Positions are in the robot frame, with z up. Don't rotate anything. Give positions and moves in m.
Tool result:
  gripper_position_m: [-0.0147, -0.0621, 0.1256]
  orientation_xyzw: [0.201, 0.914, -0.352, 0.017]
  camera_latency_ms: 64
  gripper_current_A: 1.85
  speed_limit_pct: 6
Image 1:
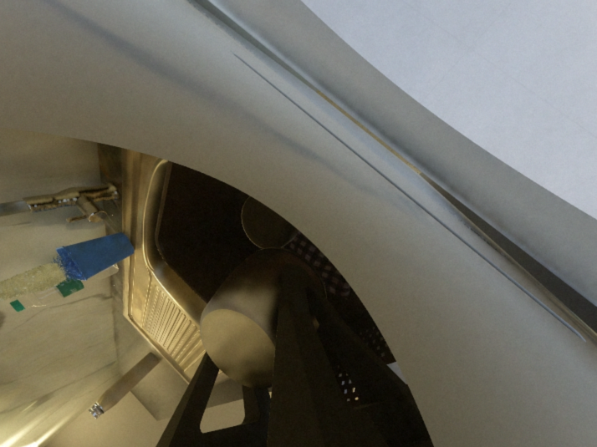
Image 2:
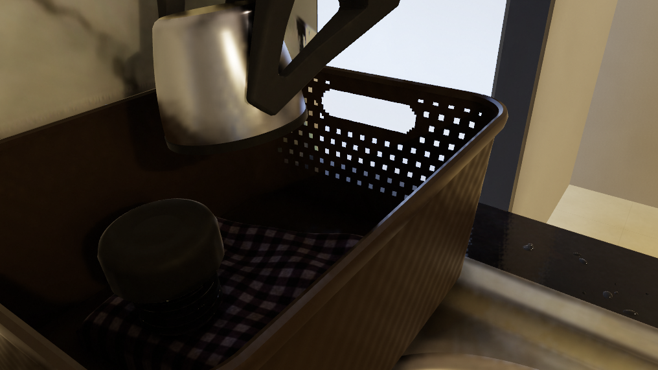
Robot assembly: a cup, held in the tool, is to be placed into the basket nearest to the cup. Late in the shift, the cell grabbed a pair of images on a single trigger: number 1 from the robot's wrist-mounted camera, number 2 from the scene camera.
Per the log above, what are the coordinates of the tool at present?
[-0.0147, -0.0621, 0.1256]
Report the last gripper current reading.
1.85 A
